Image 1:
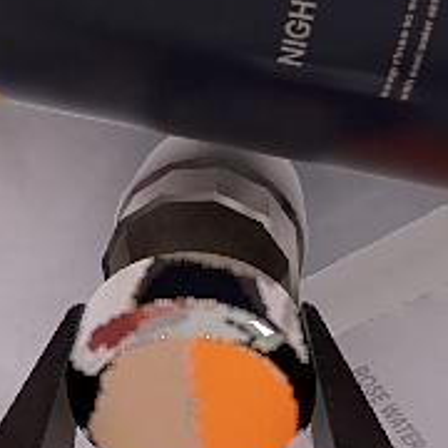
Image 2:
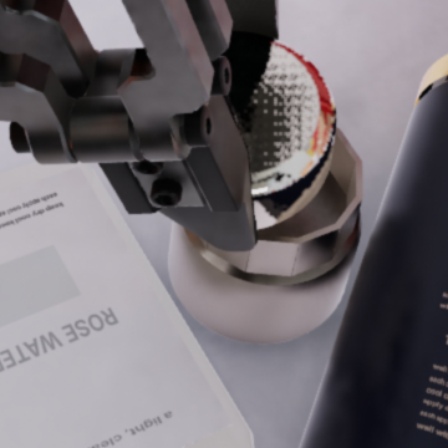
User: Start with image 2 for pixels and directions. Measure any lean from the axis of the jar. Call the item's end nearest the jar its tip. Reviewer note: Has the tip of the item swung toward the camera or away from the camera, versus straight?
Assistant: The tip has swung 7° away from the camera.
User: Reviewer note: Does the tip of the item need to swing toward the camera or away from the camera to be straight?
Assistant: The tip needs to swing 7° toward the camera.
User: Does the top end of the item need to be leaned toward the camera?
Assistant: No
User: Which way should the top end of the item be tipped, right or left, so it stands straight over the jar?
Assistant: It should be tipped right.
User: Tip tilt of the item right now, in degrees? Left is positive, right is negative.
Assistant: -4°
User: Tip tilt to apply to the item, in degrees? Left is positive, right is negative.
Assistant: +4°
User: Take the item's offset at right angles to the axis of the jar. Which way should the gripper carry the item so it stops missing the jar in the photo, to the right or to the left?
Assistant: It should carry it to the right.
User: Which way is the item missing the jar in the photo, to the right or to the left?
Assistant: It's missing it to the left.
